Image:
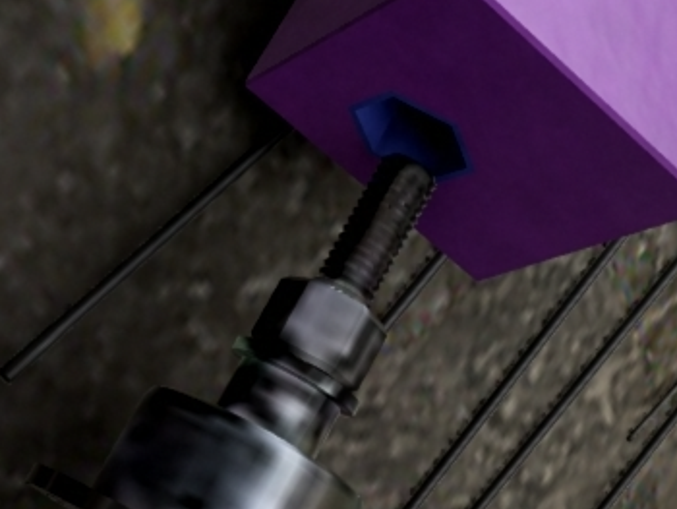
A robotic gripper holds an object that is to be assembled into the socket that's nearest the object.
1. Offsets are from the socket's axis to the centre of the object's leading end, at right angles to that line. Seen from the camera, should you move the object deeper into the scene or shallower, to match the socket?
Shallower
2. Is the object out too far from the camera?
Yes
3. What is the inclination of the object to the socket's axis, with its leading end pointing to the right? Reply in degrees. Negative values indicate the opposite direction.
0.4
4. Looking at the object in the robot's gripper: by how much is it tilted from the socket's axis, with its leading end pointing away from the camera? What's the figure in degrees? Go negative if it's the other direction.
-14.6
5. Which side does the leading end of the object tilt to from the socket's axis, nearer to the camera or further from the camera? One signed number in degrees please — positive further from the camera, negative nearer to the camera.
-14.6
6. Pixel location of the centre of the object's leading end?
(411, 166)
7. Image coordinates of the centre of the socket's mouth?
(411, 139)
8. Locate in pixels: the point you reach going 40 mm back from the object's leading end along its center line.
(251, 456)
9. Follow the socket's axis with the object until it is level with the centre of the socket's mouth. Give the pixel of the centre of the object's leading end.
(419, 153)
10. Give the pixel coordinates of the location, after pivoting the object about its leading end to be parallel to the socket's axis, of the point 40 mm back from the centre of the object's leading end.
(263, 439)
